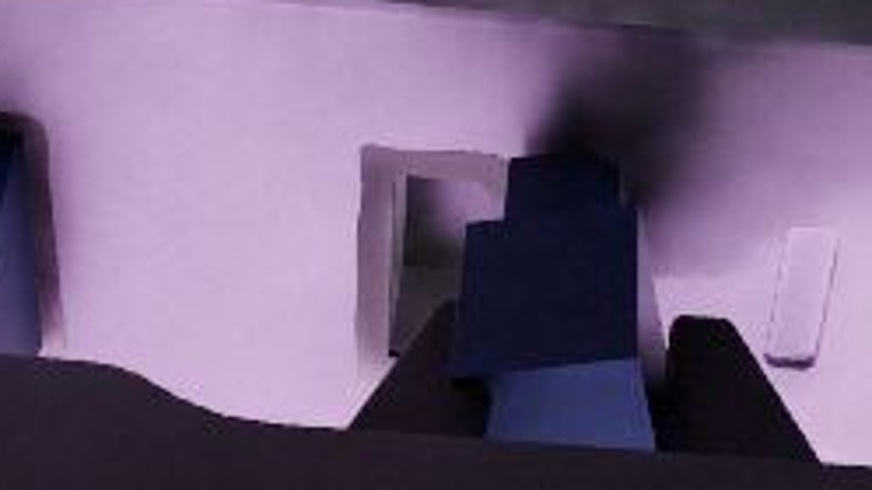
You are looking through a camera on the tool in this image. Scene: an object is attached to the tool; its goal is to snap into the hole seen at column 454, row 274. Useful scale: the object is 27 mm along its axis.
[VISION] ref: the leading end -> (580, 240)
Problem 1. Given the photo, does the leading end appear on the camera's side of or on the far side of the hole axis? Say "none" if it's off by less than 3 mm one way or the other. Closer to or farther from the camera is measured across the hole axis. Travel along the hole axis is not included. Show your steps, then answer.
Leading end at (580, 240), hole at (454, 274)
Gap along the axis ≈ 2.0 mm
Pushed straight in, it lands at (581, 223)
Its miss has a component of 63.6 px towards the camera
Scale that way ≈ 10.16 px/mm
Offset = 63.6 / 10.16 = 6.3 mm
So: camera's side
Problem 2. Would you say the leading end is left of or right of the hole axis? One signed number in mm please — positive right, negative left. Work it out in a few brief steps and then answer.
Leading end at (580, 240), hole at (454, 274)
Gap along the axis ≈ 2.0 mm
Pushed straight in, it lands at (581, 223)
Its miss has a component of 121.8 px right
Scale that way ≈ 13.01 px/mm
Offset = 121.8 / 13.01 = 9.4 mm
So: 9.4
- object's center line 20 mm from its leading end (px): (573, 419)
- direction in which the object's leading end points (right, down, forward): [0.02, -0.59, 0.81]
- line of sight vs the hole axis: 39 degrees
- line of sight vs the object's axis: 38 degrees
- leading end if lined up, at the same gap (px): (452, 291)
